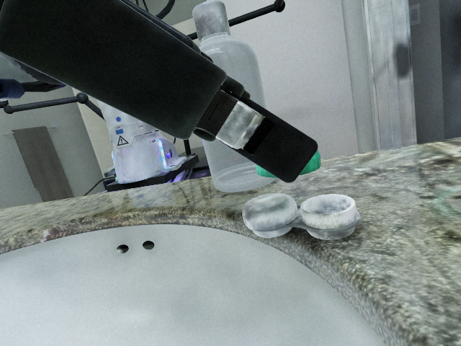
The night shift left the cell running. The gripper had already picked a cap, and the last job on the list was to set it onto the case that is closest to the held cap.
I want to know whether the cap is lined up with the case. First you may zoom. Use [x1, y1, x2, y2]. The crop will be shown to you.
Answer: [190, 116, 420, 346]
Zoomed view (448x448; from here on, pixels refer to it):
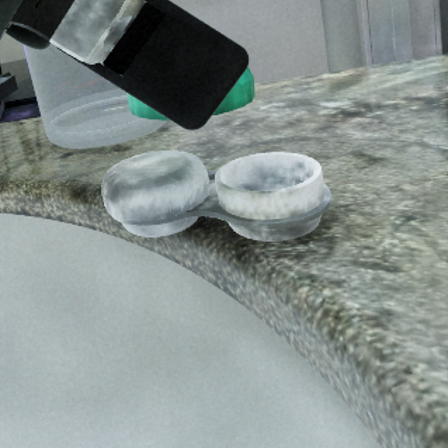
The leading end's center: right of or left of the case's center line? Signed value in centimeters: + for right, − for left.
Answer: -1.61
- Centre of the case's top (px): (266, 170)
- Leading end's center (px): (190, 102)
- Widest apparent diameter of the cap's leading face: 127 px
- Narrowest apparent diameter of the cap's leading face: 31 px
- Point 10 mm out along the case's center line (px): (260, 135)
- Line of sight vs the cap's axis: 76°
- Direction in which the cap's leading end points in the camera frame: [0.16, 0.96, 0.23]
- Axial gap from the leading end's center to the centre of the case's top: 2.28 cm
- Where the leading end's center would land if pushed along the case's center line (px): (205, 183)
